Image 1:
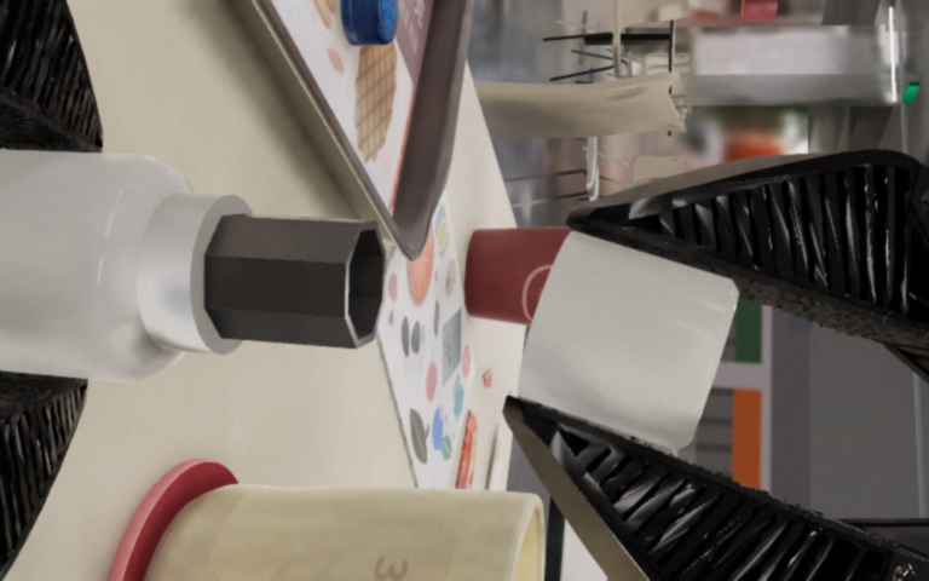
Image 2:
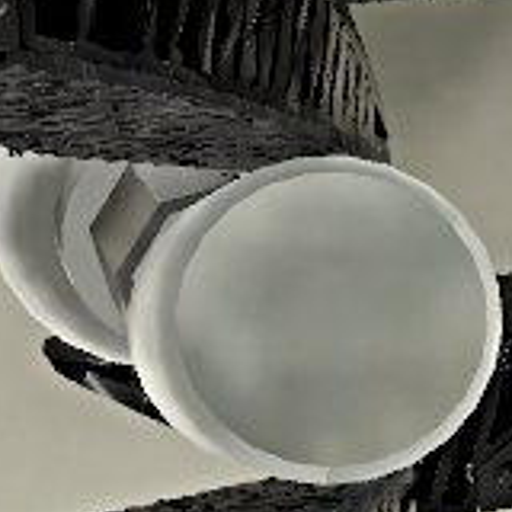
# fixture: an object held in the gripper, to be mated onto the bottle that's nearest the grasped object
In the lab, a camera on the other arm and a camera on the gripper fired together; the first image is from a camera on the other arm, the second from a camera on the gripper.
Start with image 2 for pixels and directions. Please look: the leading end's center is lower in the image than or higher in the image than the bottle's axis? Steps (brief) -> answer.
Leading end at [289, 322], bottle at [231, 282]
Gap along the axis ≈ 30.0 mm
Pushed straight on, it lands at [232, 255]
Its miss has a component of 27.1 px toward the top of the picture
Scale that way ≈ 9.39 px/mm
Offset = 27.1 / 9.39 = 2.9 mm
Final answer: higher
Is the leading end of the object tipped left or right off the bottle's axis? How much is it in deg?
right, 1°
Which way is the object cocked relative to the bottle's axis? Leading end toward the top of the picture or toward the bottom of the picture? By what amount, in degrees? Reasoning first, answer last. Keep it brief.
Leading end at [289, 322]
20 mm back along its center line: [324, 320]
If it were straight, that would be at [335, 377]
The difference has a component of 56.1 px toward the top of the picture
At about 11.43 px/mm, that's 56.1 / 11.43 = 4.9 mm
Its tail end leans asin(4.9 / 20) = 14° that way, so its leading end points toward the bottom of the picture
Final answer: down, 14°
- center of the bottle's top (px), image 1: [366, 283]
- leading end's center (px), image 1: [547, 313]
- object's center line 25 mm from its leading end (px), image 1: [704, 365]
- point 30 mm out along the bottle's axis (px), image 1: [549, 295]
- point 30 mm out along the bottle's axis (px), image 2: [288, 353]
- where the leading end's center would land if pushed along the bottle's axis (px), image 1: [364, 301]
